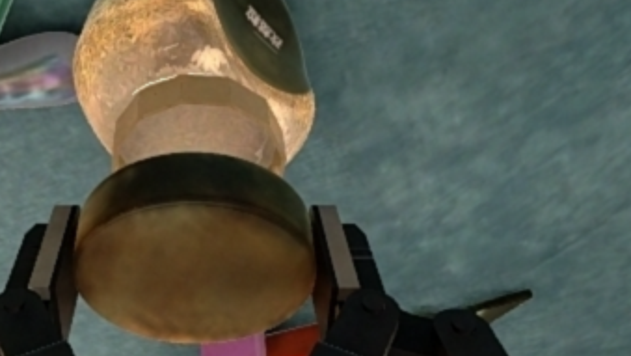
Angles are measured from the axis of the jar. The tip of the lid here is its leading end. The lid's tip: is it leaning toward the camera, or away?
toward
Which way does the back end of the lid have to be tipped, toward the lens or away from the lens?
Toward the lens
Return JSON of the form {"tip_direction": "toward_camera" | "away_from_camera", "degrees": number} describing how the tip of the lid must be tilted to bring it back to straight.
{"tip_direction": "away_from_camera", "degrees": 4}
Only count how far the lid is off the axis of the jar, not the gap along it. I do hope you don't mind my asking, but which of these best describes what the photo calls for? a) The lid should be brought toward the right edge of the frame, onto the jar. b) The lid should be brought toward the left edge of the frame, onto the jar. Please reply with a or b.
a
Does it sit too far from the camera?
No.
